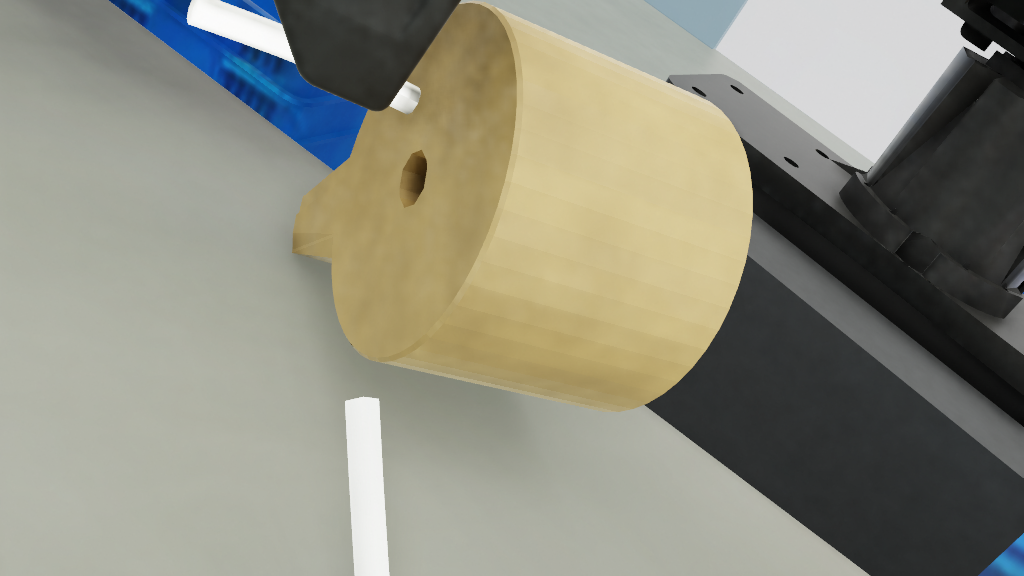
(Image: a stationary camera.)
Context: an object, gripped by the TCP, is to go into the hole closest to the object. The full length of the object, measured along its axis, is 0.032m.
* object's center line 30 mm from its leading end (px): (204, 12)
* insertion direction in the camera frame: [0.82, 0.23, 0.52]
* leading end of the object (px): (414, 101)
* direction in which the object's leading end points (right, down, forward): [0.82, 0.28, 0.51]
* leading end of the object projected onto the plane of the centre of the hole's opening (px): (445, 112)
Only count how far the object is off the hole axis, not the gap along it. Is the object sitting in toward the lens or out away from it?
in
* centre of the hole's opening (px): (413, 178)
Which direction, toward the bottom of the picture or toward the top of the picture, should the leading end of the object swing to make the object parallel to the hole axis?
up
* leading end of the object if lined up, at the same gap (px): (382, 168)
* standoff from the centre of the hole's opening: 4.9 mm
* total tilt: 2.7 degrees
